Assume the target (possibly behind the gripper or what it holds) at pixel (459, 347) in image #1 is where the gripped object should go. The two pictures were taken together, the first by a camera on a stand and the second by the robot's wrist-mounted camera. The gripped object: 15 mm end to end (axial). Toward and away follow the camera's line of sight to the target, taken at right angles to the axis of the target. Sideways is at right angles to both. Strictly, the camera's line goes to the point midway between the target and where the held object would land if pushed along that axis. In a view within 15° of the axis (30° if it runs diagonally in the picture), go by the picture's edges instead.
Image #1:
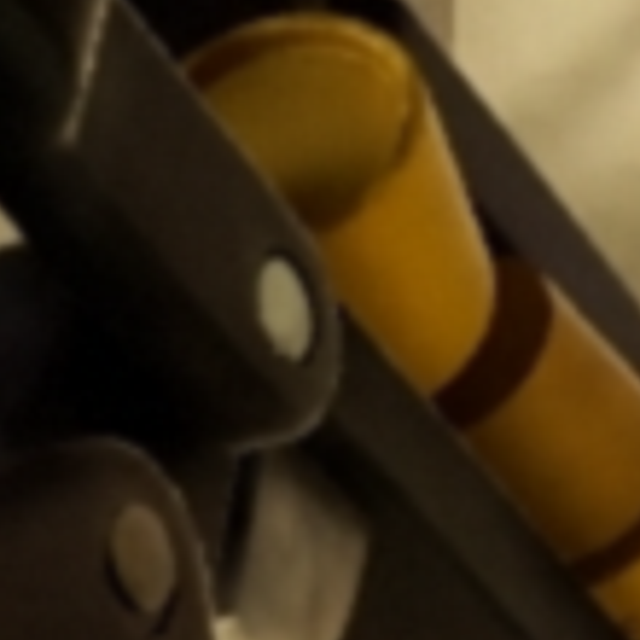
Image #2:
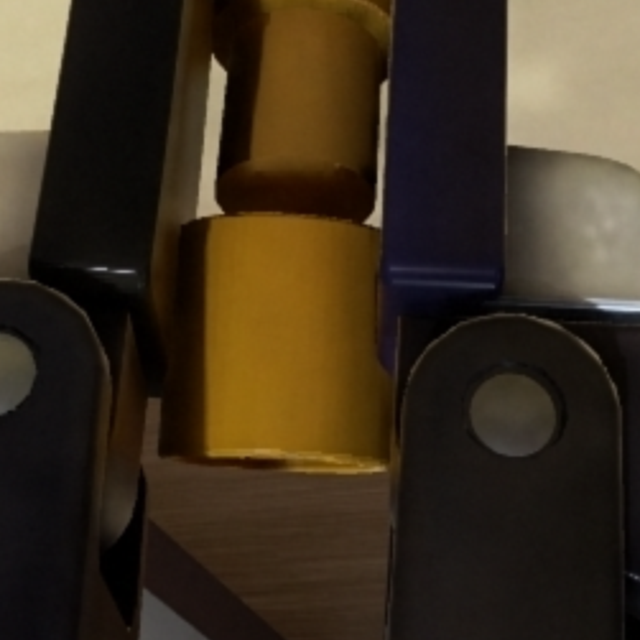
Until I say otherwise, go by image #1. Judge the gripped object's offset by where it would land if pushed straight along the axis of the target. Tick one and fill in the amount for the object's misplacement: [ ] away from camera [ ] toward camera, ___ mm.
Away from camera, 2 mm
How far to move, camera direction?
2 mm toward the camera.
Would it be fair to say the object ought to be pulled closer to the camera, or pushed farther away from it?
pulled
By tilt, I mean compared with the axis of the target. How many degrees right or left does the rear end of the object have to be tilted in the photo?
14.0° left.
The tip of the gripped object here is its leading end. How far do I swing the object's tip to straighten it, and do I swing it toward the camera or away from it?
12.4°, toward the camera
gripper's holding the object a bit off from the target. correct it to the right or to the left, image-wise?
to the right
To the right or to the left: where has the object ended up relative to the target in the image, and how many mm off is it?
To the left, 3 mm
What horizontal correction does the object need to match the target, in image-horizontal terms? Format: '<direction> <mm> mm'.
right 3 mm
